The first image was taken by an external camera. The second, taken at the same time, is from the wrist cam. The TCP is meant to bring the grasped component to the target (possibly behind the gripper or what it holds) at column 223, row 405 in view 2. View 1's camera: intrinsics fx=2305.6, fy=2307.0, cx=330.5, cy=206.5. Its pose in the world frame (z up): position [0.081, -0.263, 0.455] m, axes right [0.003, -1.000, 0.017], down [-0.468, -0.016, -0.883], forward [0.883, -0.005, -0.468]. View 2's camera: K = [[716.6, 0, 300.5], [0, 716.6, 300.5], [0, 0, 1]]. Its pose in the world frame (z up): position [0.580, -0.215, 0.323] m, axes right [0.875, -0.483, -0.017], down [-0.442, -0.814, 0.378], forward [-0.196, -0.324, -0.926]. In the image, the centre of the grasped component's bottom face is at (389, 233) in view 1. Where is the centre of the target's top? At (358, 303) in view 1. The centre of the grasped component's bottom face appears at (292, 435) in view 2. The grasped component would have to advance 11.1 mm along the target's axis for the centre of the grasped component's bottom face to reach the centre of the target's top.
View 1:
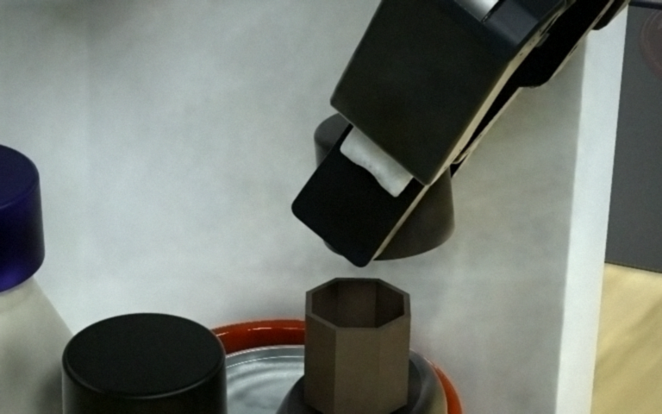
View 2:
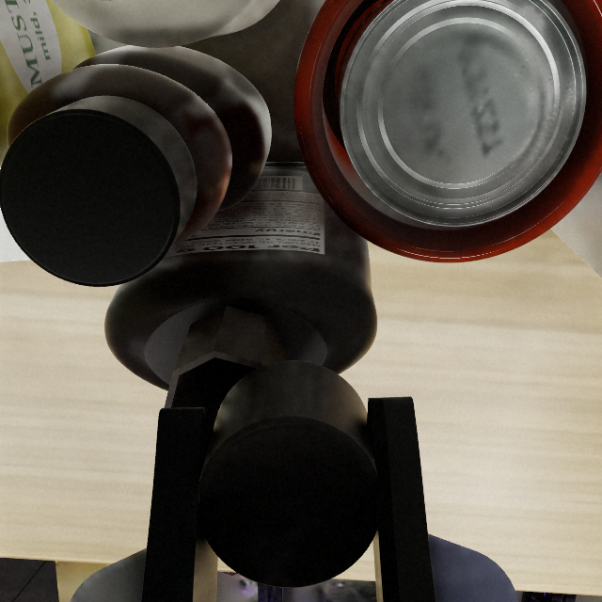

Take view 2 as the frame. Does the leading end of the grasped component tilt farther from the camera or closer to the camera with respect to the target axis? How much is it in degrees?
9 degrees farther

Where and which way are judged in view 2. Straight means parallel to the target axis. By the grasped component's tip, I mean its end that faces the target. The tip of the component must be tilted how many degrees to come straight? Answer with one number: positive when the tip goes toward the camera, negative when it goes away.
+9°

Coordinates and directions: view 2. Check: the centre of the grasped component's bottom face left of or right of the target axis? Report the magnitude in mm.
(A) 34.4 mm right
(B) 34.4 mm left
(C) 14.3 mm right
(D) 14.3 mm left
C

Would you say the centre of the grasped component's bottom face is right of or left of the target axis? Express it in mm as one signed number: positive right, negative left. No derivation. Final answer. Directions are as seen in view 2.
14.3

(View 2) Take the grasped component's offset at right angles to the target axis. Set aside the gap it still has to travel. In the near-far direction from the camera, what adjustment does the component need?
Move it farther from the camera.

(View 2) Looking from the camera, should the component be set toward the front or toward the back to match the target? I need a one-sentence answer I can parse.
It should be set toward the back.
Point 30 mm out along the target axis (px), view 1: (361, 184)
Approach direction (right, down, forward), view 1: [-0.02, 0.88, 0.47]
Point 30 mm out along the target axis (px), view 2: (203, 497)
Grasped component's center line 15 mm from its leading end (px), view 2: (290, 471)
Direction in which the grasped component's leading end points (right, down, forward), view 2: [0.01, -0.23, 0.97]
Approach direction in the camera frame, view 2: [0.02, -0.38, 0.93]
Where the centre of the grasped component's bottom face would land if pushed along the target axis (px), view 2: (293, 405)
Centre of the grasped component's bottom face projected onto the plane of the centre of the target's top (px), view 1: (387, 275)

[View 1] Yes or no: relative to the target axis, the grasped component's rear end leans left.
Yes

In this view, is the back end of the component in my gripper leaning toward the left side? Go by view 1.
Yes
